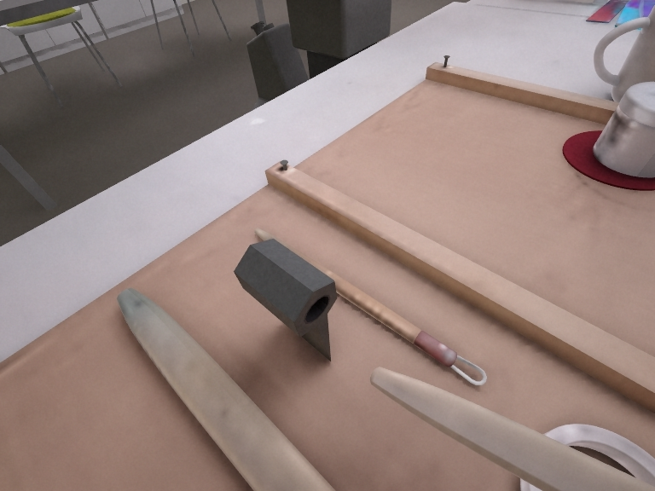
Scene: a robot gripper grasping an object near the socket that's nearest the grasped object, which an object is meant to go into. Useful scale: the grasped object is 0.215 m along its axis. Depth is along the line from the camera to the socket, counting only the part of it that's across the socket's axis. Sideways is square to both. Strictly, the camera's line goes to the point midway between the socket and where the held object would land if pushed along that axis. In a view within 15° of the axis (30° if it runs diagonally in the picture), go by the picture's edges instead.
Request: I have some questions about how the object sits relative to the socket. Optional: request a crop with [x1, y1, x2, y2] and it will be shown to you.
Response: [230, 191, 530, 491]
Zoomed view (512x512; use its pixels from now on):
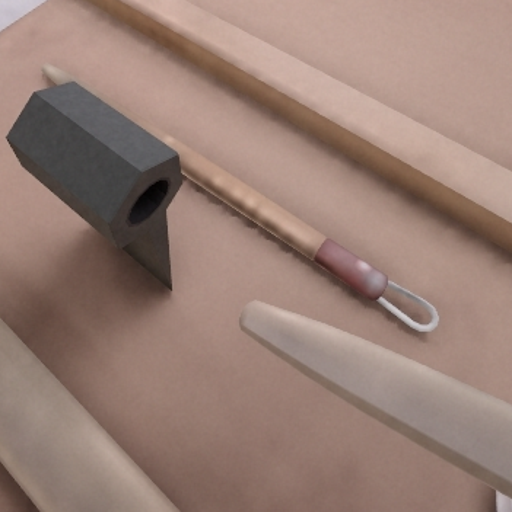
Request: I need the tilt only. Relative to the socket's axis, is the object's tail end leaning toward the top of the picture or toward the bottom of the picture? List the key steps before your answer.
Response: Leading end at [243, 312]
30 mm back along its center line: [383, 384]
If it were straight, that would be at [369, 414]
The difference has a component of 33.0 px toward the top of the picture
At about 5.31 px/mm, that's 33.0 / 5.31 = 6.2 mm
Its tail end leans asin(6.2 / 30) = 12° that way, so its leading end points toward the bottom of the picture
Final answer: up
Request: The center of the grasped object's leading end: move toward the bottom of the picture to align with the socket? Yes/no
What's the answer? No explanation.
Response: no
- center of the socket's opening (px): [149, 201]
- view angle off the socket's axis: 66 degrees
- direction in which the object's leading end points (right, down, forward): [-0.83, -0.27, 0.49]
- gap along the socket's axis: 35.4 mm
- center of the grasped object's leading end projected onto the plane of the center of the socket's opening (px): [129, 220]
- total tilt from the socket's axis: 13 degrees
